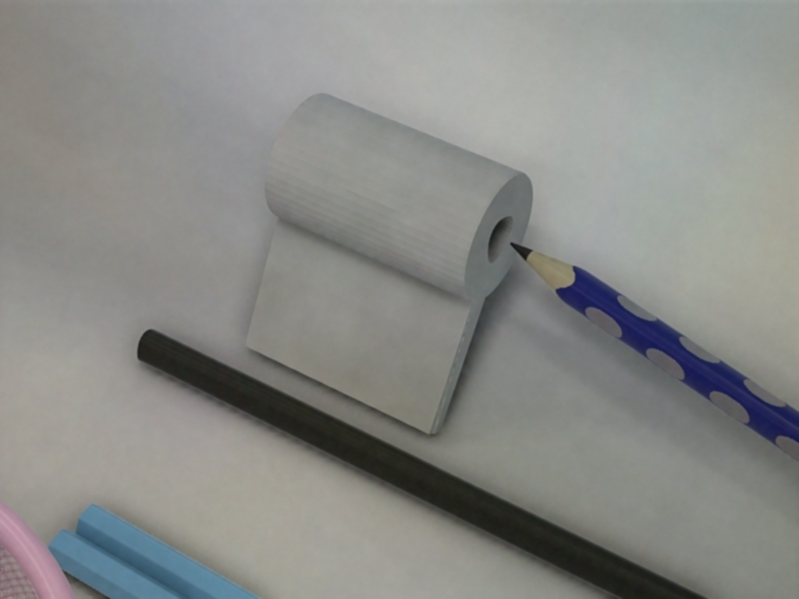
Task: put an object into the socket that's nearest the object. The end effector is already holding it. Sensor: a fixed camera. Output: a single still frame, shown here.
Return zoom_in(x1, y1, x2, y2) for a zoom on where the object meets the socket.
zoom_in(490, 160, 690, 360)
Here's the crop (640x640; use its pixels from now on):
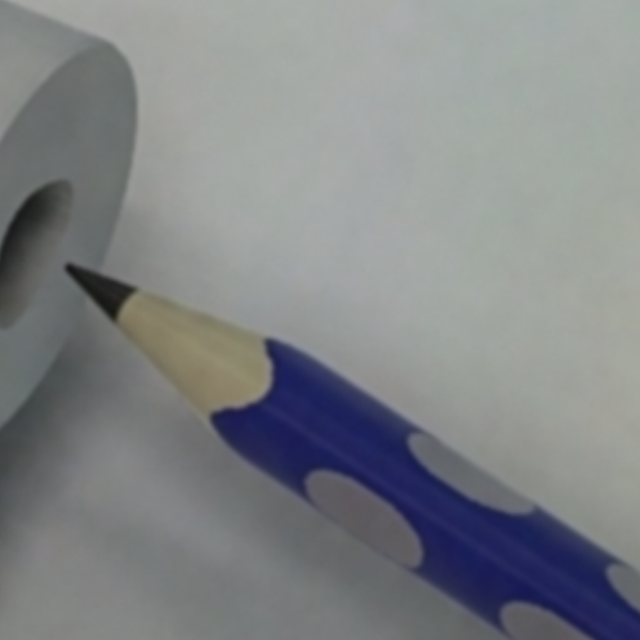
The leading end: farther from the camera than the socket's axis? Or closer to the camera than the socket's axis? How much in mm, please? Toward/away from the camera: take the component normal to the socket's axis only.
0.5 mm closer
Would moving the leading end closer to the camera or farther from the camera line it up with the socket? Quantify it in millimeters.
0.5 mm farther
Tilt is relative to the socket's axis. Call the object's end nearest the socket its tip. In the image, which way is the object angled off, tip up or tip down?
Tip up
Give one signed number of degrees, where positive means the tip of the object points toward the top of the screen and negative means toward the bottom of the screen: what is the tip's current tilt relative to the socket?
10
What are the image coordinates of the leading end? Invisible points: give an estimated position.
(66, 266)
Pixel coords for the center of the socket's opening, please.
(30, 250)
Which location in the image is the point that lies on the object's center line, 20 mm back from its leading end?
(337, 446)
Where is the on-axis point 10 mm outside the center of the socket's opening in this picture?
(179, 312)
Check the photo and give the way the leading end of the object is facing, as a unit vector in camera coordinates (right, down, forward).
[-0.74, -0.53, 0.41]
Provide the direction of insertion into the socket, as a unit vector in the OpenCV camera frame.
[-0.84, -0.38, 0.38]
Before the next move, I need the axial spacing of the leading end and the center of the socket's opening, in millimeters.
2.6
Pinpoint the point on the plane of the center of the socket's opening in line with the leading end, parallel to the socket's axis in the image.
(27, 249)
